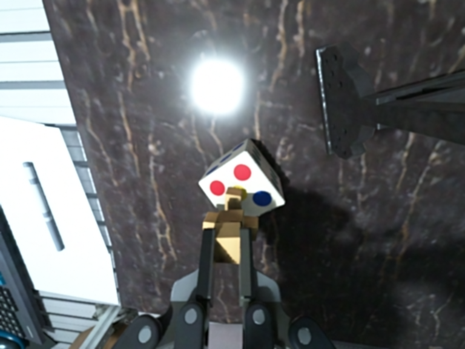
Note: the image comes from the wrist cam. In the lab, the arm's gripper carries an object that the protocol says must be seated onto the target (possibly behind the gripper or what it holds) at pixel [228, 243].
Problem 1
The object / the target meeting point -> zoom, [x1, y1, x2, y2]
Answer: [180, 150, 300, 270]
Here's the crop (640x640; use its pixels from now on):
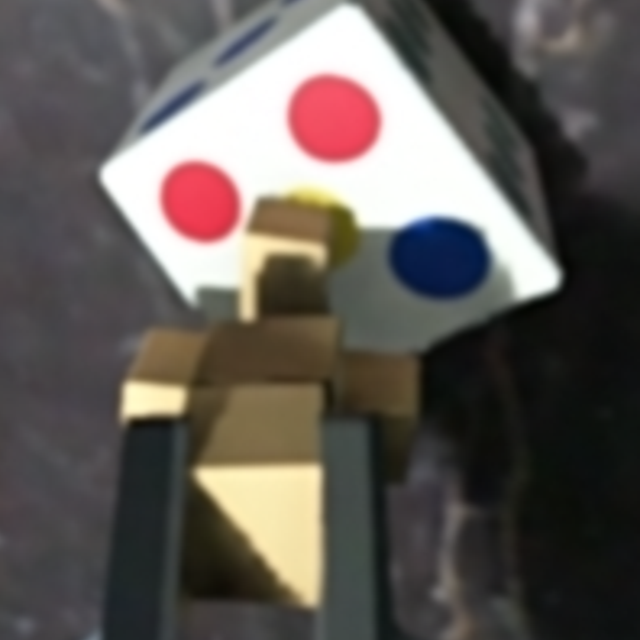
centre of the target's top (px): (261, 495)
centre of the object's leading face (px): (254, 450)
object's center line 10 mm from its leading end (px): (251, 510)
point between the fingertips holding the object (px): (255, 447)
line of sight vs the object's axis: 40.9°
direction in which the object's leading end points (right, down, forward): [0.01, -0.41, 0.91]
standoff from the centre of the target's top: 2.4 mm
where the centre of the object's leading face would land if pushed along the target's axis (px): (257, 438)
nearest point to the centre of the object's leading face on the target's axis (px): (258, 508)
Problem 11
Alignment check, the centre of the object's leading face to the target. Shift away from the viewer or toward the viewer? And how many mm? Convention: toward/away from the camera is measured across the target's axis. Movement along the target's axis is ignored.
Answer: away, 8.5 mm
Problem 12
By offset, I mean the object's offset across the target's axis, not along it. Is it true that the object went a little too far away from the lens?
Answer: No
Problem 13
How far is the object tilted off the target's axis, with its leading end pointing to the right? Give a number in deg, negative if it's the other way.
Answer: -7.1
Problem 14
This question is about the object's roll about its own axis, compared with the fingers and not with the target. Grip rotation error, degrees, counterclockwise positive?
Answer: +2.8°
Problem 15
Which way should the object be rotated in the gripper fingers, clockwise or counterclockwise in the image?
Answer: Clockwise
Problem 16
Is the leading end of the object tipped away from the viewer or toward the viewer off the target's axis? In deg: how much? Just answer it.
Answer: toward, 1.5°
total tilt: 7.3°
